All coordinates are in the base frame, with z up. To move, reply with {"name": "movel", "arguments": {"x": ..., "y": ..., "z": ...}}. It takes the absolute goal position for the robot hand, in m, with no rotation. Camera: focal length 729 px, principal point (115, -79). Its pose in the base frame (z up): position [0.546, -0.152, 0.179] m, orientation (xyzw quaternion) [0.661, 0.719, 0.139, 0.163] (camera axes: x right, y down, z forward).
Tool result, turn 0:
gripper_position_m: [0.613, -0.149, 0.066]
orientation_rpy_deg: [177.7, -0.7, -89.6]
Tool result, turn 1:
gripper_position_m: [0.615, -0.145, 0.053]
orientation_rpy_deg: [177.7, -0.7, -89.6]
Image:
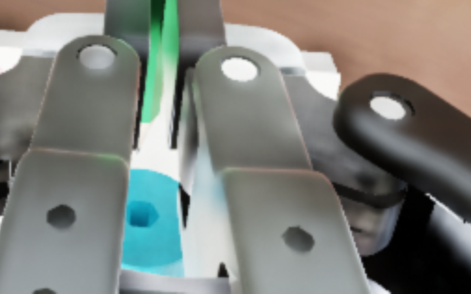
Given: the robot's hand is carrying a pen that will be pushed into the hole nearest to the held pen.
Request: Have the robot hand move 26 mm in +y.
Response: {"name": "movel", "arguments": {"x": 0.615, "y": -0.119, "z": 0.053}}
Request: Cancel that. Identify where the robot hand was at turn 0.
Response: [0.613, -0.149, 0.066]
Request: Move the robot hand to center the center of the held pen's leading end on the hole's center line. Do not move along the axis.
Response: {"name": "movel", "arguments": {"x": 0.615, "y": -0.142, "z": 0.047}}
